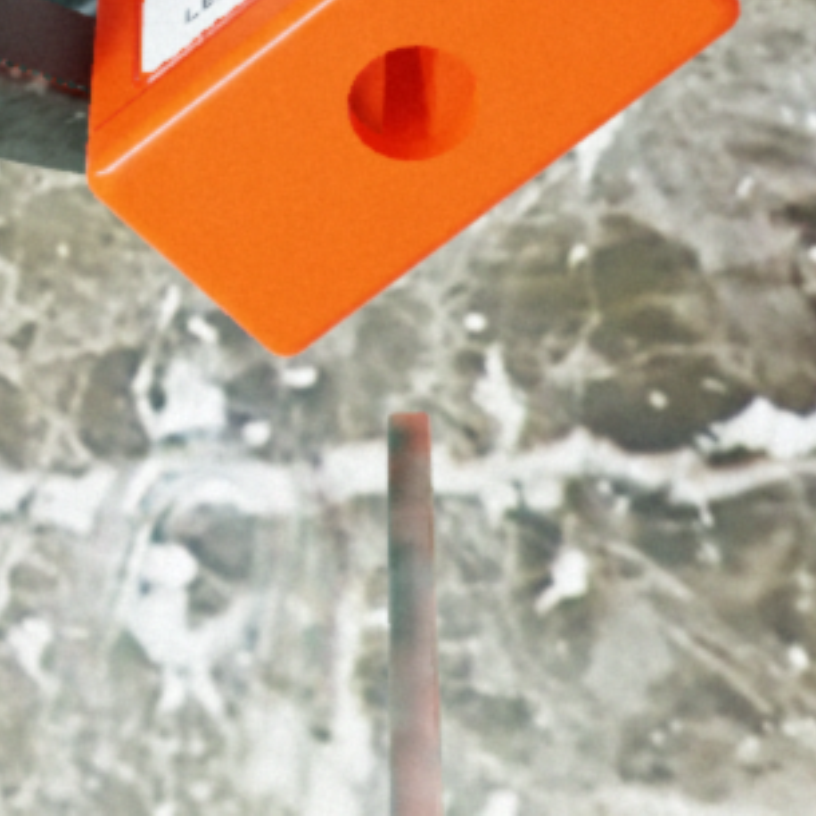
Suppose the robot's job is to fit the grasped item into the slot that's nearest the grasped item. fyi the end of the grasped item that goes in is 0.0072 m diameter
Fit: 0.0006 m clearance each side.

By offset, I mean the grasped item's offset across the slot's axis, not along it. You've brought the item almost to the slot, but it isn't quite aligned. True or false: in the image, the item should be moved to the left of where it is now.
False
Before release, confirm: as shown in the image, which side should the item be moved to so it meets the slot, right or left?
Right
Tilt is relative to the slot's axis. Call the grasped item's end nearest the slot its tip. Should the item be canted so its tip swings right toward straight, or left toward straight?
Left
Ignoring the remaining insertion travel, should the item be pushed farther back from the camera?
No.
